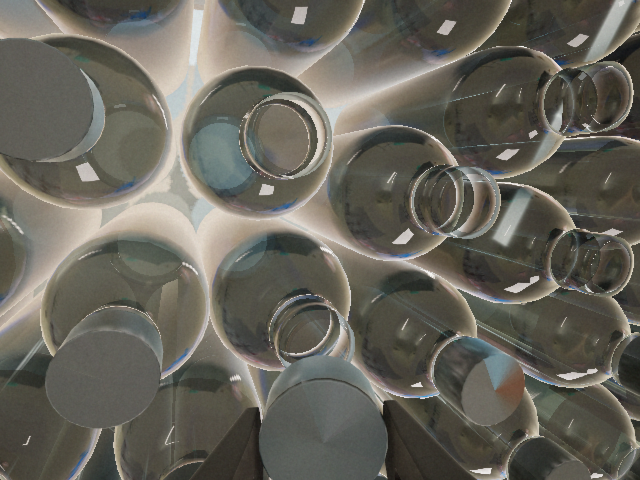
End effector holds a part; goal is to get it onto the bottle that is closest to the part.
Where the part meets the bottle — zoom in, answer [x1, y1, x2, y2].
[210, 220, 470, 480]
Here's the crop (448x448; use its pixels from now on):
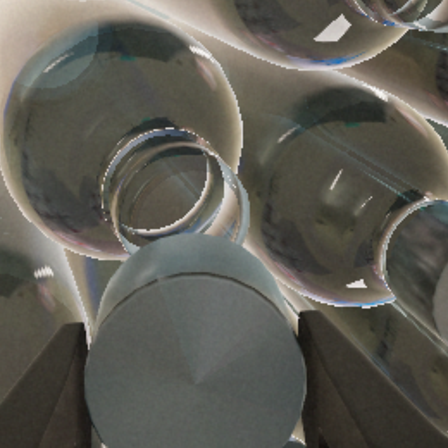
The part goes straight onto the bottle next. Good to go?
No. Swing the part's tail end 16° right and 7° down in the image, pivoting on its leading end. Move the part 8.7 mm right and 3.3 mm up in the image. Then guide it straight on.
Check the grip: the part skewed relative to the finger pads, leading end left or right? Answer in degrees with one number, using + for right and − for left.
0
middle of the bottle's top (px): [189, 222]
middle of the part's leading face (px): [192, 327]
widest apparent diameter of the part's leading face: 190 px
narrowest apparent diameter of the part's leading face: 185 px
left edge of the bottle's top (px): [124, 230]
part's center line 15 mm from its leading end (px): [195, 377]
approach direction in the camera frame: [-0.30, -0.15, 0.94]
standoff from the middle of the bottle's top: 29.2 mm
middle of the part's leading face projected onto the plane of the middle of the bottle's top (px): [144, 245]
